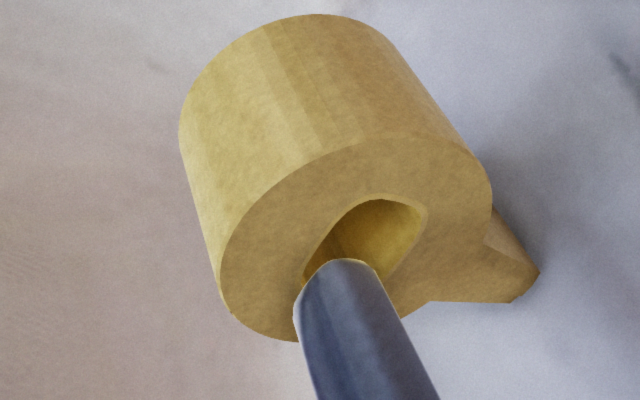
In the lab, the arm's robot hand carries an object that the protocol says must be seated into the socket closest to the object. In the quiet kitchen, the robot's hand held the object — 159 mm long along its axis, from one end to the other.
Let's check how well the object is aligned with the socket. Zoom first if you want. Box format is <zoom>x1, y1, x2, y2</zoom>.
<zoom>80, 40, 440, 400</zoom>
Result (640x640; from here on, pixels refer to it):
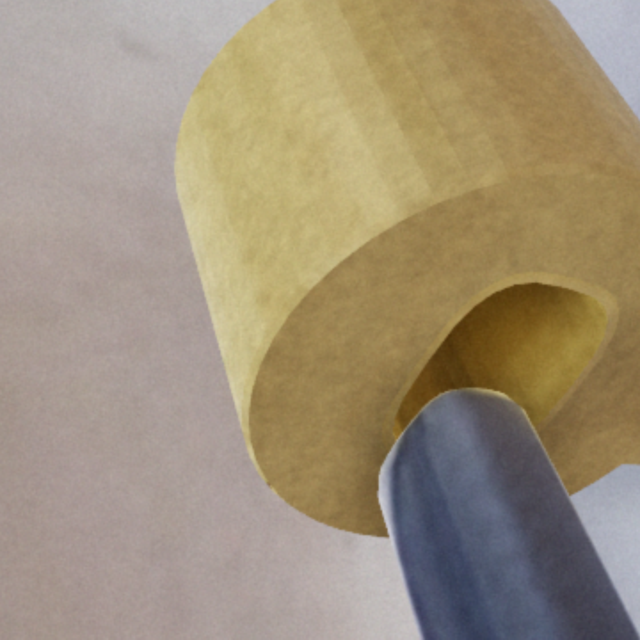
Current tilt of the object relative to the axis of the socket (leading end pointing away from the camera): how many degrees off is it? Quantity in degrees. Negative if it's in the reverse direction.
-3.7
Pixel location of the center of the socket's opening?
(499, 377)
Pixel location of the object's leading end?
(436, 420)
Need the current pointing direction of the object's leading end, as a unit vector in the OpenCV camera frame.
[-0.31, -0.71, 0.64]
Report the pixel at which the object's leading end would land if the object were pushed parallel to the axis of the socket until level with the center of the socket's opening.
(430, 405)
